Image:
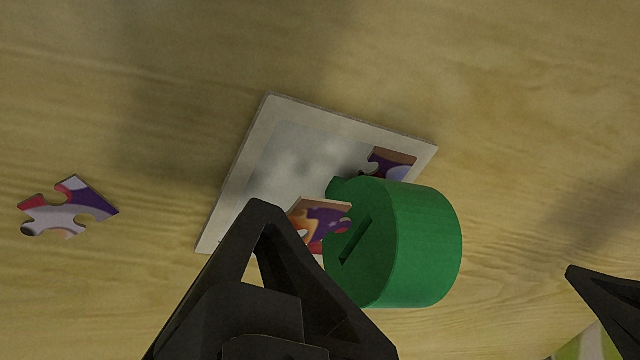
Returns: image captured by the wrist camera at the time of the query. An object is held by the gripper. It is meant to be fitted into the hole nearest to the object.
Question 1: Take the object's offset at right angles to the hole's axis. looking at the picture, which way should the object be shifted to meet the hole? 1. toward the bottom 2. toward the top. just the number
1

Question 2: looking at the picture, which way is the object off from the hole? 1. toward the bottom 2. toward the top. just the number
2

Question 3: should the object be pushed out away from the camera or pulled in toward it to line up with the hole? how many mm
pushed out away from the camera, 4.0 mm

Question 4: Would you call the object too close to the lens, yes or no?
Yes

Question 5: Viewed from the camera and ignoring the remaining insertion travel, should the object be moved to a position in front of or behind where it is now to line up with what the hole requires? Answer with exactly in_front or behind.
behind

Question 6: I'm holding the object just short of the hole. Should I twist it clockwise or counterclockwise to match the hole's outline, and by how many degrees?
Counterclockwise, 5 degrees.

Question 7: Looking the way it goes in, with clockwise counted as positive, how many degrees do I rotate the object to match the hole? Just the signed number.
-5

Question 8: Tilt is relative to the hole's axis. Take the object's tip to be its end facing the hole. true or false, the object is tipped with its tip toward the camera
false
